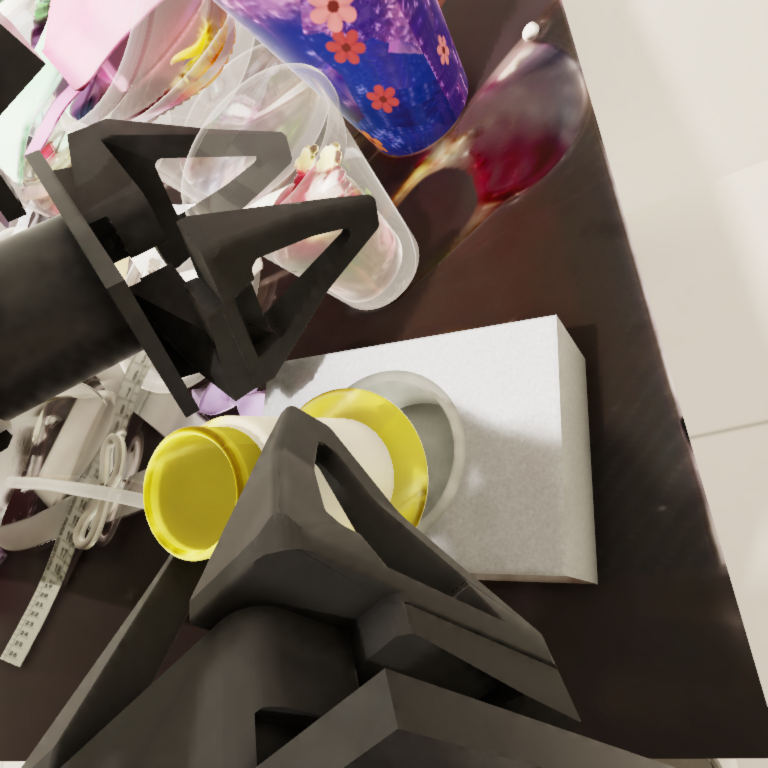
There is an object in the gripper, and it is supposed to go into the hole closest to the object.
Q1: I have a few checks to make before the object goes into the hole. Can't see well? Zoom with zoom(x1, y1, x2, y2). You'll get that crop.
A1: zoom(150, 310, 560, 720)
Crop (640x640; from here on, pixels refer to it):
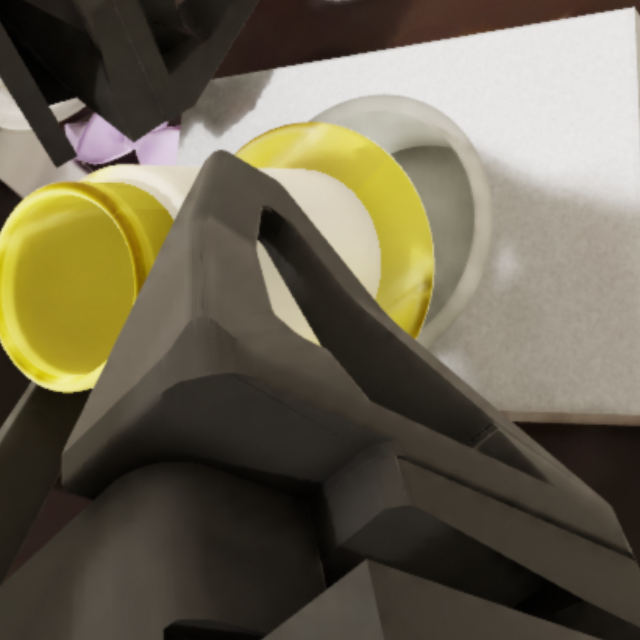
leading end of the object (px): [308, 260]
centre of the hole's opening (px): [359, 228]
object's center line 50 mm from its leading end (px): [146, 276]
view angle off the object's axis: 31°
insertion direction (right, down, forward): [0.49, 0.32, 0.81]
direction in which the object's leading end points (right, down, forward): [0.47, 0.08, 0.88]
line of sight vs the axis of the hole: 33°
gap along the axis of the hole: 27.0 mm
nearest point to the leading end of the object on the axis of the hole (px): [297, 200]
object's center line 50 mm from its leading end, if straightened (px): [144, 200]
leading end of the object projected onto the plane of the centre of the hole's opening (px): [371, 283]
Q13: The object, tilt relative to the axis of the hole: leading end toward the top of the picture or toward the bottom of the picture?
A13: up
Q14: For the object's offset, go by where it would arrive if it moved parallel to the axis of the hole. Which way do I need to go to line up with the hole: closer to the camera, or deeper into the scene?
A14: Deeper into the scene.
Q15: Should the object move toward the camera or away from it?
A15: away
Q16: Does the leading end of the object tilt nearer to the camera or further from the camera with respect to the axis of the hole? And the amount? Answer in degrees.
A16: further, 7°
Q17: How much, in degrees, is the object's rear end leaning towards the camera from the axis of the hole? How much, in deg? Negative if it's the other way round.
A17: 7
